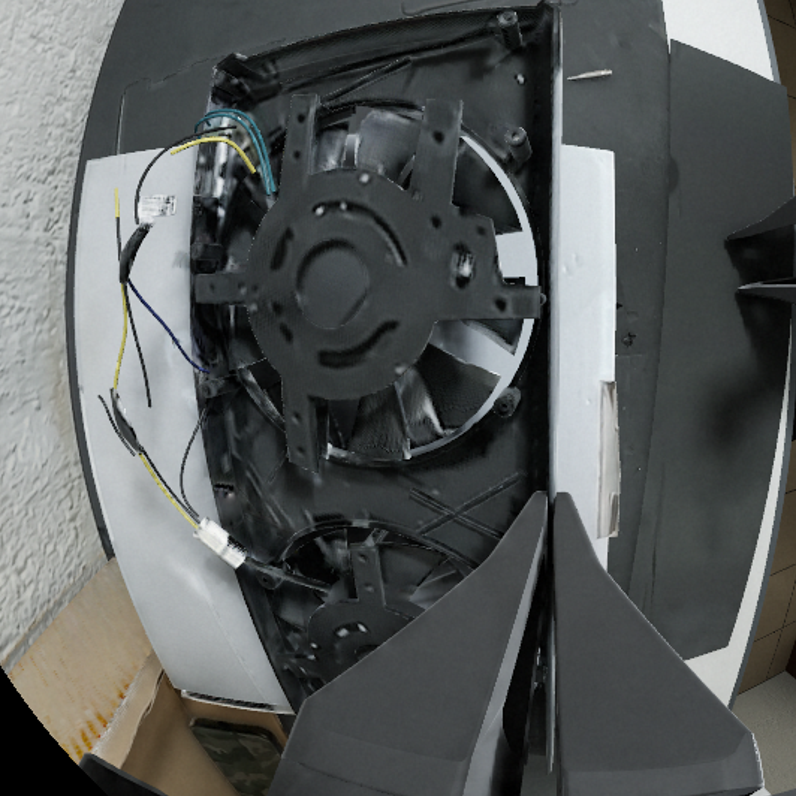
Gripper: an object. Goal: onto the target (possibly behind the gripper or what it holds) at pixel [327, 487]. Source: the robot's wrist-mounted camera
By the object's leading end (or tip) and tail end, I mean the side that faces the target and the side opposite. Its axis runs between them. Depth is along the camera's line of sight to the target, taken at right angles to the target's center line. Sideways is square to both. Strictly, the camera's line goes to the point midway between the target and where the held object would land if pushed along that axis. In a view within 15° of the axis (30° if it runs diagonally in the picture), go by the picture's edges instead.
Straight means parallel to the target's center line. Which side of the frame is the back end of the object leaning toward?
Left
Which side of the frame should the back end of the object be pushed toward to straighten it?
Right
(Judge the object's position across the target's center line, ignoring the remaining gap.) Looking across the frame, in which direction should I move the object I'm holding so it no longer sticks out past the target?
To the left.
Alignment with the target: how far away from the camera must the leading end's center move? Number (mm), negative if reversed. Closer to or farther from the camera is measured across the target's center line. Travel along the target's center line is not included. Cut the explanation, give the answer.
17.7
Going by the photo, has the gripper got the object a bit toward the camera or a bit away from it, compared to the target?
A bit toward the camera, 17.7 mm.
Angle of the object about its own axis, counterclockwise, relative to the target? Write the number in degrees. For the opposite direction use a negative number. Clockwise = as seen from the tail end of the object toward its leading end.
0
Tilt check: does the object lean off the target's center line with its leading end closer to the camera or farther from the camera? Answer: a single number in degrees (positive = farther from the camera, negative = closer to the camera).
-11
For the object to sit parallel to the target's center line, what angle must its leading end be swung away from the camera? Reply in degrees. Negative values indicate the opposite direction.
11
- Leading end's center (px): [367, 482]
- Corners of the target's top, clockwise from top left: [85, 156], [622, 150], [606, 682], [174, 691]
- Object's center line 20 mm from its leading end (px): [333, 514]
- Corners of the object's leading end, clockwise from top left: [237, 72], [562, 20], [553, 754], [310, 708]
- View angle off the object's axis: 36°
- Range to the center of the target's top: 15.8 cm
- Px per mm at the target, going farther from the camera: 2.6
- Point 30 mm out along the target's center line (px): [308, 529]
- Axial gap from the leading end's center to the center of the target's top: 23.7 mm
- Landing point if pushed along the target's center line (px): [374, 454]
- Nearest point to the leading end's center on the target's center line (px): [313, 519]
